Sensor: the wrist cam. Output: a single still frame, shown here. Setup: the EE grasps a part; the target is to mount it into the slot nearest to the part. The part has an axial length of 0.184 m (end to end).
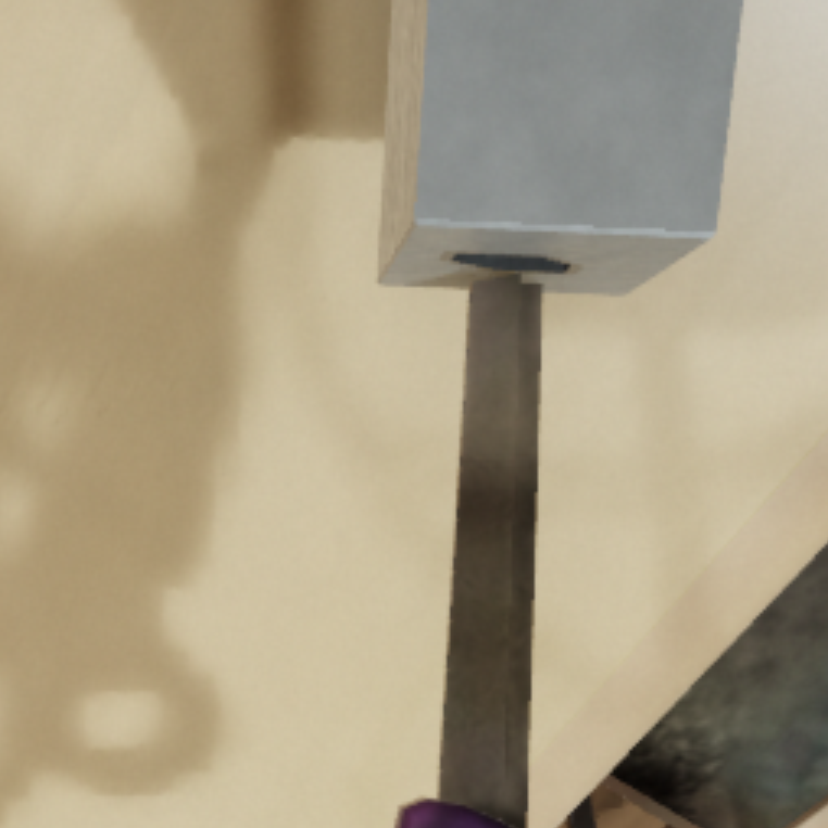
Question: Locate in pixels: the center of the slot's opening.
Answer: [511, 263]
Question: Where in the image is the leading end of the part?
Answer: [506, 276]
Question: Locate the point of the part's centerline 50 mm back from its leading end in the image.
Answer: [491, 691]
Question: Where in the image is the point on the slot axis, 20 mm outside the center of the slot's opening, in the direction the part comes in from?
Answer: [497, 441]
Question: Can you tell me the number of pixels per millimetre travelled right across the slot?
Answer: 8.5
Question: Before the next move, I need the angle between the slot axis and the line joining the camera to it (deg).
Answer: 78°
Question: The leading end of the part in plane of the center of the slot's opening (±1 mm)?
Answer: yes
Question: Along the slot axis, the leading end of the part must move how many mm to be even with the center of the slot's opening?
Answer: 1 mm
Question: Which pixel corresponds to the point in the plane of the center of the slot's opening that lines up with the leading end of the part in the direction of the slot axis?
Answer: [506, 271]
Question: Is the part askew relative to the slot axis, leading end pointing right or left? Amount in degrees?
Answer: left, 3°
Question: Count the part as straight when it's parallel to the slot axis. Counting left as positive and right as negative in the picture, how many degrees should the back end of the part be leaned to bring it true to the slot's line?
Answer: 3°
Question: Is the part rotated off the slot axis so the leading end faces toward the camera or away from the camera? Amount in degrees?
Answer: away, 5°
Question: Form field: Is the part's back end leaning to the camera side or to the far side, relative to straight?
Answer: The back end leans 5° to the camera side.
